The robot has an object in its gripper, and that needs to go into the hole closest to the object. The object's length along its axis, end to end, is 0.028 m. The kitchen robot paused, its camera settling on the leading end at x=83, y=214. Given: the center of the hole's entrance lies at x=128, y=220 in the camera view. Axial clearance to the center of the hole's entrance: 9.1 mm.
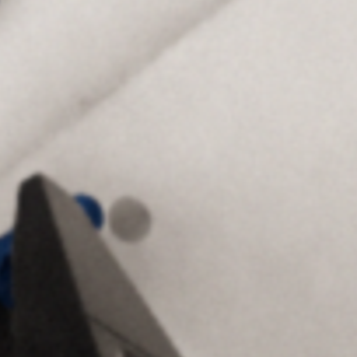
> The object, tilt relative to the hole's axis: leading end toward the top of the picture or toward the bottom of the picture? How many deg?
Hard to tell from this view: probably between 30 degrees up and 13 degrees down. A closer look or another angle would help.
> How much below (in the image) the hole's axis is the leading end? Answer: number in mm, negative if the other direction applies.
-3
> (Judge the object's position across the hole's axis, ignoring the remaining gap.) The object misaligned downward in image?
No
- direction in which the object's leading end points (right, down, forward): [0.39, -0.10, 0.92]
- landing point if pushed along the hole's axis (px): x=102, y=201
